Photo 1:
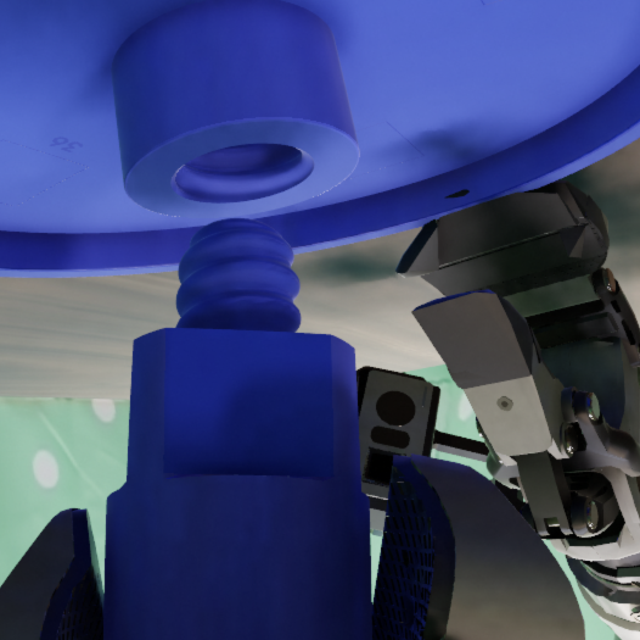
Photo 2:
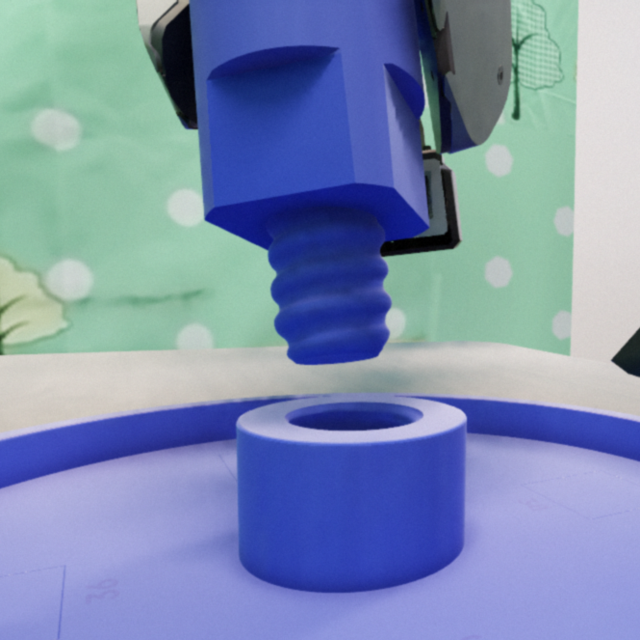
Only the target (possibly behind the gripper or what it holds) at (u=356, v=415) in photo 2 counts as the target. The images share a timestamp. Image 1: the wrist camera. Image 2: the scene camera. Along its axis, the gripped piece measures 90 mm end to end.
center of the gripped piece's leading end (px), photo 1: x=237, y=240
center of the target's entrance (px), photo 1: x=243, y=175
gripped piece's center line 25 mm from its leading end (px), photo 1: x=237, y=365
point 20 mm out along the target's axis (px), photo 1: x=260, y=277
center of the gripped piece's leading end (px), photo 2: x=336, y=359
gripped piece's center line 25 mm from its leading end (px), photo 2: x=325, y=229
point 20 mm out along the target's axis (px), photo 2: x=356, y=312
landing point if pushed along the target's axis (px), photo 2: x=337, y=419
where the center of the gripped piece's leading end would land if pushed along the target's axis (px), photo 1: x=229, y=185
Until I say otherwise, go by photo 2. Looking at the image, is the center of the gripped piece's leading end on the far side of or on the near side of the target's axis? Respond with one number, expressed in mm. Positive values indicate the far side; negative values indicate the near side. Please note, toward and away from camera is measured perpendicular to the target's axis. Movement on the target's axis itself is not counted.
-3
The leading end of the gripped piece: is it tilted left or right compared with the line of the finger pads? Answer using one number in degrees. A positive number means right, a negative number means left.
+1
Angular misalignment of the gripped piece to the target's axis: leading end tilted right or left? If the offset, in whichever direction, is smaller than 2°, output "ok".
right
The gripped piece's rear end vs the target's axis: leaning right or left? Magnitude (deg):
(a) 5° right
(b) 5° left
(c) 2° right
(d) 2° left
b
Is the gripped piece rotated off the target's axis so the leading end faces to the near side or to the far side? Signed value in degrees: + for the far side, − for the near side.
-13
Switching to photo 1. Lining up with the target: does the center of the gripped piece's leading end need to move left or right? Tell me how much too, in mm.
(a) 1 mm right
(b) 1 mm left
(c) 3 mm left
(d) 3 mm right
d
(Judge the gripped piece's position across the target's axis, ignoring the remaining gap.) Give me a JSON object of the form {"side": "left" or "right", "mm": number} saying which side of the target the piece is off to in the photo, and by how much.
{"side": "left", "mm": 3}
